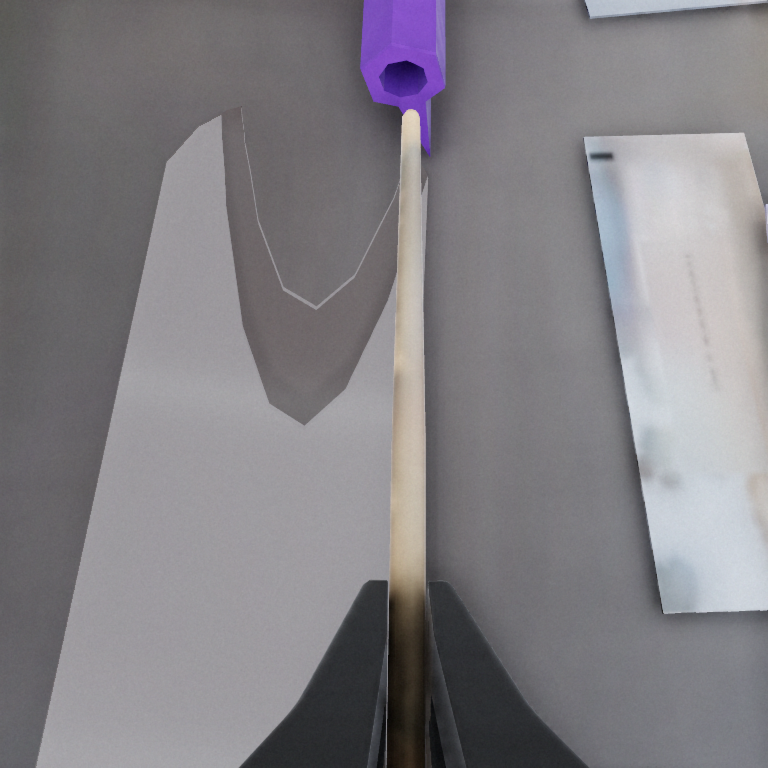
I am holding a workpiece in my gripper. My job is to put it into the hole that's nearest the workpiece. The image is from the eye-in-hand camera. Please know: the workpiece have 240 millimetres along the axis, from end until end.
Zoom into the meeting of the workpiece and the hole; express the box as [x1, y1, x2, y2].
[260, 40, 520, 300]
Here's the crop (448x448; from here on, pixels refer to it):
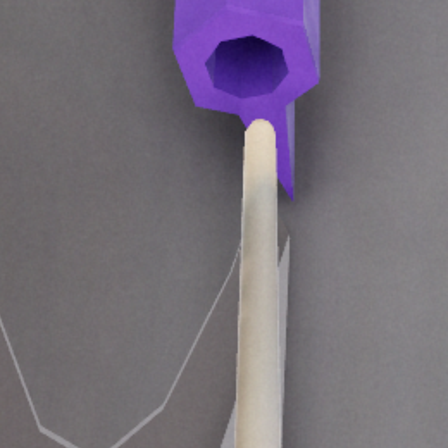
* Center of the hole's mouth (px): (246, 67)
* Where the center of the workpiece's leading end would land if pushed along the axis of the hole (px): (261, 82)
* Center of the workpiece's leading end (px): (260, 125)
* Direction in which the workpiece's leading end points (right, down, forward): [0.02, -0.94, 0.35]
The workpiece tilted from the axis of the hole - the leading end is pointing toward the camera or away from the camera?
Toward
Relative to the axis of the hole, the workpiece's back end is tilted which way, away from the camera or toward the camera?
Away
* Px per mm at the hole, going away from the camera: 7.3
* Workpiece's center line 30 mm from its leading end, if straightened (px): (255, 371)
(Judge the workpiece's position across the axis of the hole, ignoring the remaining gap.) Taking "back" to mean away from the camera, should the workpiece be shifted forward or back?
forward
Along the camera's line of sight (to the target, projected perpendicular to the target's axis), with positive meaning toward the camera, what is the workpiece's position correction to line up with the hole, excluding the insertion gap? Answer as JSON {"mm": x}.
{"mm": 2}
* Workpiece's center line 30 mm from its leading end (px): (258, 379)
